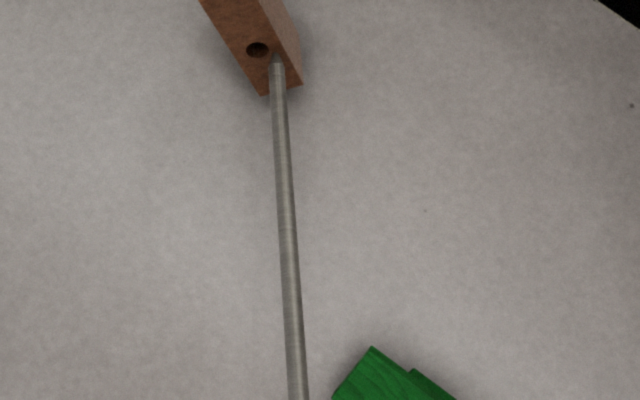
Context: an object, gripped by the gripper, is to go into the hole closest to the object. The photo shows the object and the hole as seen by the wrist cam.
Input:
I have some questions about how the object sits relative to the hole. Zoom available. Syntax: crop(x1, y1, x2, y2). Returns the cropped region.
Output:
crop(200, 30, 300, 130)
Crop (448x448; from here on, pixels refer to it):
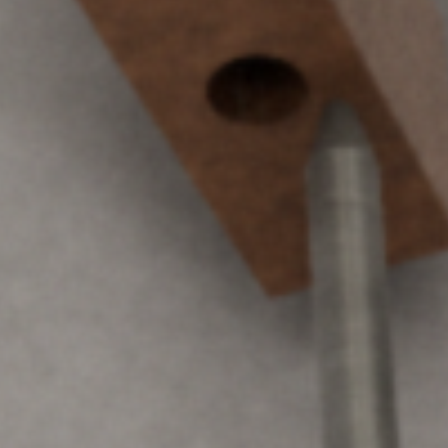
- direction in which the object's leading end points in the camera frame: [-0.08, -0.85, 0.52]
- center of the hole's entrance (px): (257, 90)
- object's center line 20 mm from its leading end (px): (350, 294)
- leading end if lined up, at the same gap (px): (257, 98)
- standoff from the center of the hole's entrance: 1 mm

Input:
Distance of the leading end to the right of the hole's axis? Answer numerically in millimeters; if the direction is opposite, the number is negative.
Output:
+7
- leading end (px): (338, 108)

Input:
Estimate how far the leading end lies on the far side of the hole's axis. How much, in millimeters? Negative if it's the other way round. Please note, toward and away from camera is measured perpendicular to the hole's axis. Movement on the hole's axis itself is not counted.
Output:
+2
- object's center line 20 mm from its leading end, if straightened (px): (351, 296)

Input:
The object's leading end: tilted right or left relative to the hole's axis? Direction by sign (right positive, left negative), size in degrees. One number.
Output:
+0.3
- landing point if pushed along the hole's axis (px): (337, 100)
